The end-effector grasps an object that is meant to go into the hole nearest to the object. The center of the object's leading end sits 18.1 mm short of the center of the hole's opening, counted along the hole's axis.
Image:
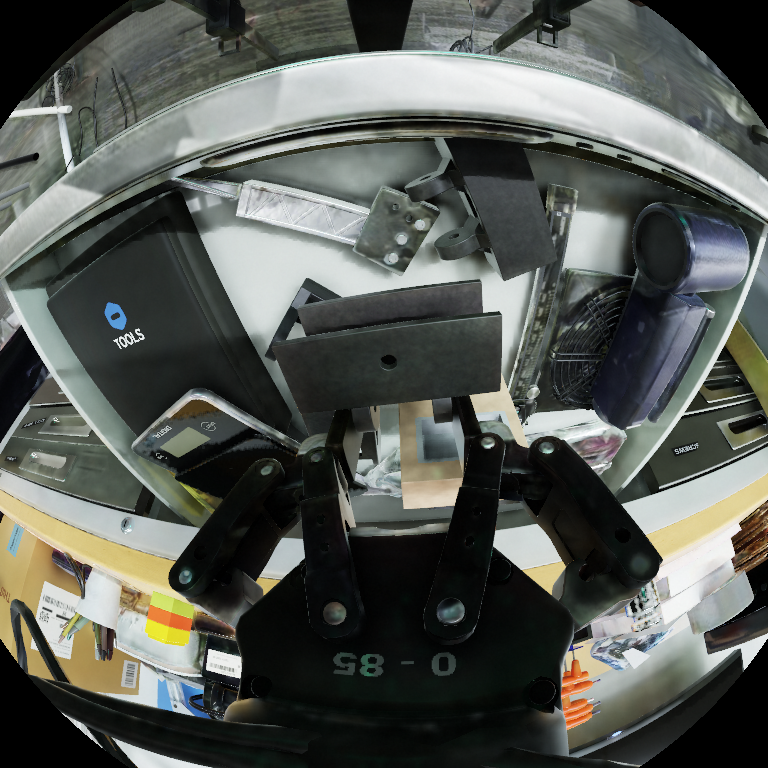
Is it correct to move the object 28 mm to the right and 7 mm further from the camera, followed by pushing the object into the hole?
Not yet. Tilt the object's rear end 5° to the right and 3° nearer to the camera, pivoting on its leading end. Then make that move, and guide it straight in.
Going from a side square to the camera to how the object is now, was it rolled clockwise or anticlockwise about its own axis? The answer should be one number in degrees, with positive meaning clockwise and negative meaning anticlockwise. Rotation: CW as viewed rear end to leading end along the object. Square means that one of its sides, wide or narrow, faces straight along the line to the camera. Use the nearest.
+7
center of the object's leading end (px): (406,420)
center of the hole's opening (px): (465,435)
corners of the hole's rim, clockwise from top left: (420,419), (500,413), (512,451), (424,459)
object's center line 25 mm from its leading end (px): (398,377)
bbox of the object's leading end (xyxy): [362, 408, 452, 433]
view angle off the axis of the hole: 38°
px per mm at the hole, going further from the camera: 1.5
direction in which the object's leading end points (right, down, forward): [0.18, 0.77, 0.61]
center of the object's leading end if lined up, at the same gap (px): (468,411)
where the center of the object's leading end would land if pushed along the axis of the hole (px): (408,444)
